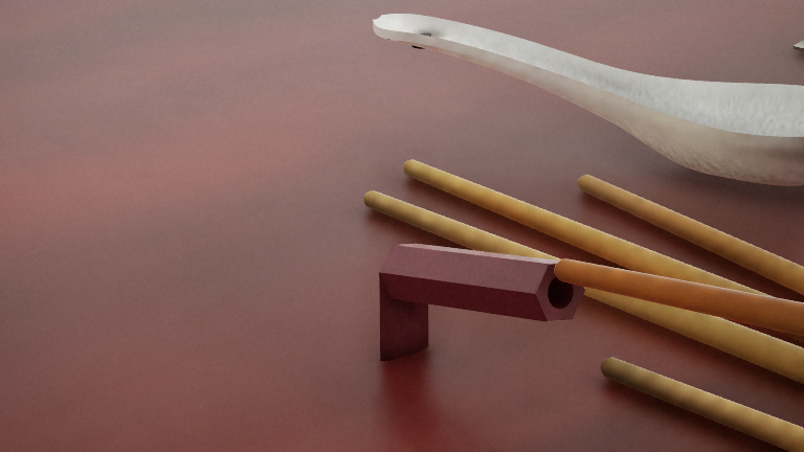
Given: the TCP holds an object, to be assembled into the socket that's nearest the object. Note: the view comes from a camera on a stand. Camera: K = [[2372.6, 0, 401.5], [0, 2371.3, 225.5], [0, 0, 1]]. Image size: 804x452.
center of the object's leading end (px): [560, 269]
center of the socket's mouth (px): [560, 292]
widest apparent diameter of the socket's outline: 34 px
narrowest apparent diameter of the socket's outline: 25 px
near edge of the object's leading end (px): [551, 268]
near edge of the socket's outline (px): [547, 290]
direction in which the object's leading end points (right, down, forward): [-0.56, -0.11, 0.82]
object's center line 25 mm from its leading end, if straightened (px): [653, 280]
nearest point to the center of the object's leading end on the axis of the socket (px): [568, 293]
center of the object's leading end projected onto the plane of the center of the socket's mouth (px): [552, 268]
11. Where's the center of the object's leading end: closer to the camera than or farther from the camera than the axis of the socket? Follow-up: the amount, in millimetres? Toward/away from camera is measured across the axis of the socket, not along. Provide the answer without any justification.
3 mm closer
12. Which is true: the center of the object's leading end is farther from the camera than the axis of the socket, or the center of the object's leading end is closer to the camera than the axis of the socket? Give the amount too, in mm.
3 mm closer
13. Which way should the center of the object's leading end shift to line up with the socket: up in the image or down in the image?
down
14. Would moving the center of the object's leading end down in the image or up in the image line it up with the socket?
down
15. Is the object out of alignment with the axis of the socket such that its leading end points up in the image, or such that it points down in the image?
up
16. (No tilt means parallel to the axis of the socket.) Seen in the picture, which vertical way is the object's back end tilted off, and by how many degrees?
Down, 2.9°
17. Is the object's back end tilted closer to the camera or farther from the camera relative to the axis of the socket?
closer
